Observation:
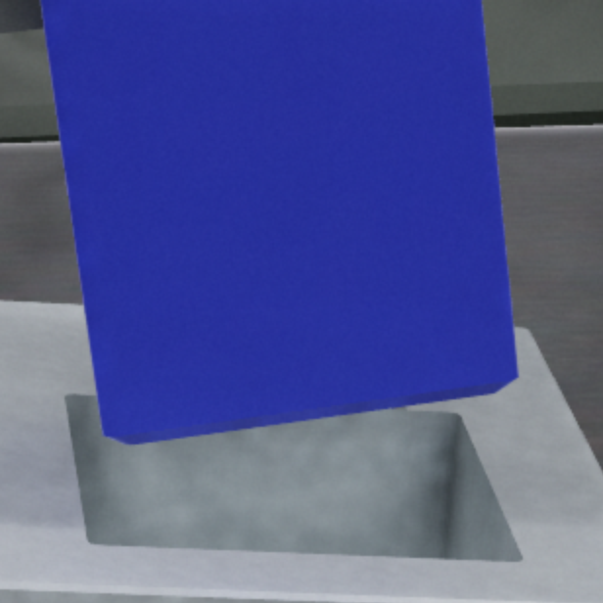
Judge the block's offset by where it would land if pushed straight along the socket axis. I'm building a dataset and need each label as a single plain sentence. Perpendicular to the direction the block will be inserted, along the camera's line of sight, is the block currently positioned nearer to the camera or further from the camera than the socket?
It is positioned further from the camera.
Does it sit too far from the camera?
Yes.
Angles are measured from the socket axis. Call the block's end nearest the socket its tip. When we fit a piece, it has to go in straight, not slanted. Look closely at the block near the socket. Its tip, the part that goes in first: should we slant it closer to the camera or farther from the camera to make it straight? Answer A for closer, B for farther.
A
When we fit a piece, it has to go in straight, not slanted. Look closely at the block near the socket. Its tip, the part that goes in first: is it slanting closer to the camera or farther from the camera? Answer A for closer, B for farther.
B
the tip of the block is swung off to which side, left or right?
right
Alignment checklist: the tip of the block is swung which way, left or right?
right
